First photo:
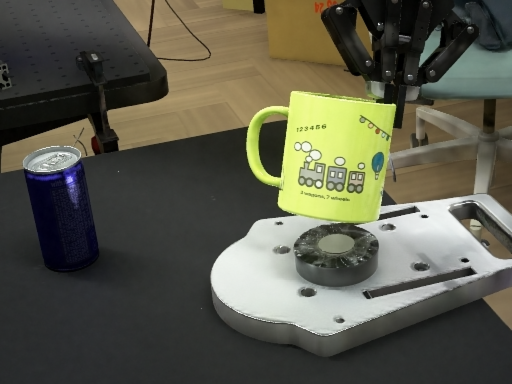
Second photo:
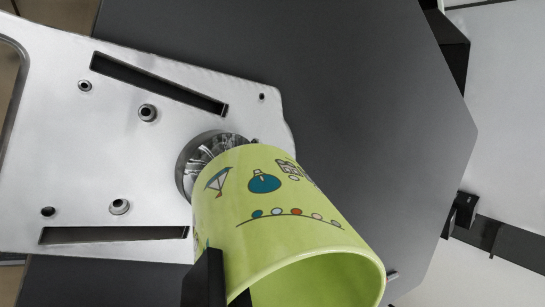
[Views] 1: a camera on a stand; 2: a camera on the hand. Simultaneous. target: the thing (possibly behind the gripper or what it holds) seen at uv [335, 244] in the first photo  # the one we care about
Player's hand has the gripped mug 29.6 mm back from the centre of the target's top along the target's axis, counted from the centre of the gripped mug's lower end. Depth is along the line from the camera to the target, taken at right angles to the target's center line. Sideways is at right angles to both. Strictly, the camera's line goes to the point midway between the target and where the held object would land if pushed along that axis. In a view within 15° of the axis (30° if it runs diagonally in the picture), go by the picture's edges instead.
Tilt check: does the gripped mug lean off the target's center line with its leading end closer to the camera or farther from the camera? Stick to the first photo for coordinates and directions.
Closer
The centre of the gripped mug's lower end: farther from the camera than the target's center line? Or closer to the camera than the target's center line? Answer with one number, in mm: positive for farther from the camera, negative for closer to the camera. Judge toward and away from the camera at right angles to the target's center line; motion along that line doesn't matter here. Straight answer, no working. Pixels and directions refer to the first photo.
2.3
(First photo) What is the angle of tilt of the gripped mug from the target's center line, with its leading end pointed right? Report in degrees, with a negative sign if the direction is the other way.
-10
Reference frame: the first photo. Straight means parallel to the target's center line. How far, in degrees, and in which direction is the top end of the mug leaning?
10° to the right
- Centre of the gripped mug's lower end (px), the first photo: (327, 212)
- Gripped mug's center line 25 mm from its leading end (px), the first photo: (331, 183)
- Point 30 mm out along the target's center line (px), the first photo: (334, 213)
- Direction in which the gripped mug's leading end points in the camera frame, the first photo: [-0.12, 0.98, 0.15]
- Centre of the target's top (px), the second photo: (226, 175)
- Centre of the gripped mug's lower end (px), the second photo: (249, 193)
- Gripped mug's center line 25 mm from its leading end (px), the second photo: (258, 214)
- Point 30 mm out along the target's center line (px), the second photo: (247, 187)
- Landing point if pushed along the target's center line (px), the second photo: (229, 180)
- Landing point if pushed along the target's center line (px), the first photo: (329, 243)
